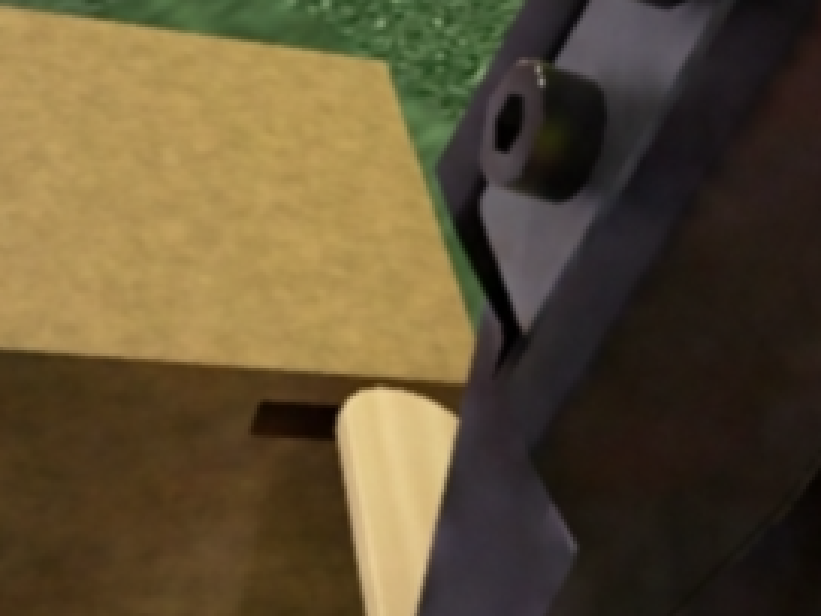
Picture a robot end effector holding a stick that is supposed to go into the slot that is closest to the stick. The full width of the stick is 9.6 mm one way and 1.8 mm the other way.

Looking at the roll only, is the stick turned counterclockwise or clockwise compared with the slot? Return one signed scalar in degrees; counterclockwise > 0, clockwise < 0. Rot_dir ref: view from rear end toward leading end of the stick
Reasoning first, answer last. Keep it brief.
Across its leading end, its midline runs from (349, 386) to (448, 411)
Matched to the slot, that would run from (346, 392) to (451, 405)
So it's rolled about 9° clockwise
Answer: -9

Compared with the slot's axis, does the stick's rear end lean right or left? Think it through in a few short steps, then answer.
Leading end at (399, 398)
10 mm back along its center line: (420, 502)
If it were straight, that would be at (429, 507)
The difference has a component of 7.9 px left
At about 15.7 px/mm, that's 7.9 / 15.7 = 0.5 mm
Its rear end leans asin(0.5 / 10) = 3° that way, so its leading end points right
Answer: left

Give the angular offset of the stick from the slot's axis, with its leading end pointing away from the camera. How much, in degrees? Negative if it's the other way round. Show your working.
Leading end at (399, 398)
10 mm back along its center line: (420, 502)
If it were straight, that would be at (429, 507)
The difference has a component of 6.4 px toward the camera
At about 10.2 px/mm, that's 6.4 / 10.2 = 0.6 mm
Its rear end leans asin(0.6 / 10) = 3° that way, so its leading end points away from the camera
Answer: 3

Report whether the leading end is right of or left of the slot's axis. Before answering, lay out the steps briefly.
Leading end at (399, 398), slot at (332, 422)
Gap along the axis ≈ 1.9 mm
Pushed straight in, it lands at (394, 379)
Its miss has a component of 70.5 px right
Scale that way ≈ 14.71 px/mm
Offset = 70.5 / 14.71 = 4.8 mm
Answer: right

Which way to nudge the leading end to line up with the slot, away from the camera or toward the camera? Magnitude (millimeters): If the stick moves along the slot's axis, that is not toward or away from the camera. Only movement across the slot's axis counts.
away, 2.6 mm

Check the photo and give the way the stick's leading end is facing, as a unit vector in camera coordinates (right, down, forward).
[-0.22, -0.61, 0.76]

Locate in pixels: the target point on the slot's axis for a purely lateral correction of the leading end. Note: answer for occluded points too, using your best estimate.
(337, 442)

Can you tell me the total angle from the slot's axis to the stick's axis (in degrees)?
5 deg
